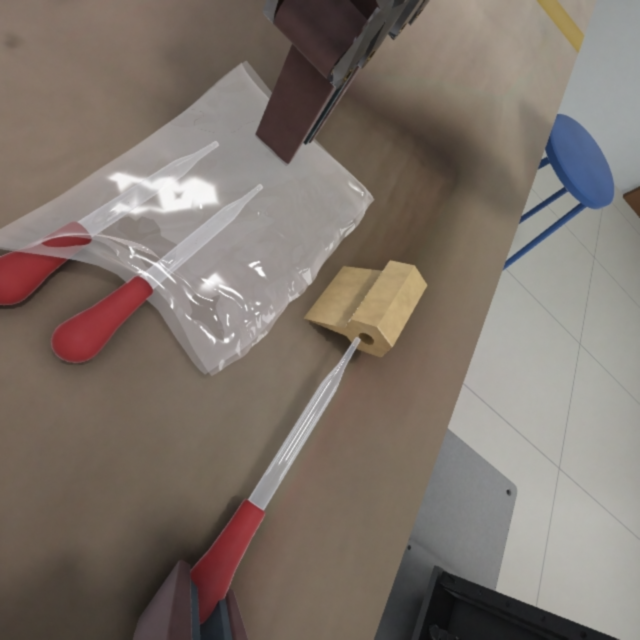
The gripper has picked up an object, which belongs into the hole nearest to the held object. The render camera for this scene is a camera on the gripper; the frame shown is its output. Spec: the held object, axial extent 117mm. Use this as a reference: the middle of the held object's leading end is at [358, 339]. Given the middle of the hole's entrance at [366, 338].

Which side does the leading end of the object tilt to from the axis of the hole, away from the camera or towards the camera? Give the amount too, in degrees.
Towards, 7°
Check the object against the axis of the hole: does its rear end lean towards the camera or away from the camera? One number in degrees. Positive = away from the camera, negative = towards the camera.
7
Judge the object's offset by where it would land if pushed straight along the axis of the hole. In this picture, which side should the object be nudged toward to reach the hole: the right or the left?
It should be nudged toward the right.
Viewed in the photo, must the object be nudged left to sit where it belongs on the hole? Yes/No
No
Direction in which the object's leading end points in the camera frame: [0.52, -0.75, 0.40]
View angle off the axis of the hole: 58°
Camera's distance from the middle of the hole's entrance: 16.8 cm
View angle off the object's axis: 66°
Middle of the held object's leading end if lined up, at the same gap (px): [365, 340]
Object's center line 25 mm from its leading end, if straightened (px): [330, 382]
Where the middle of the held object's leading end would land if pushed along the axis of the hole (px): [359, 337]
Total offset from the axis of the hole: 3.8 mm
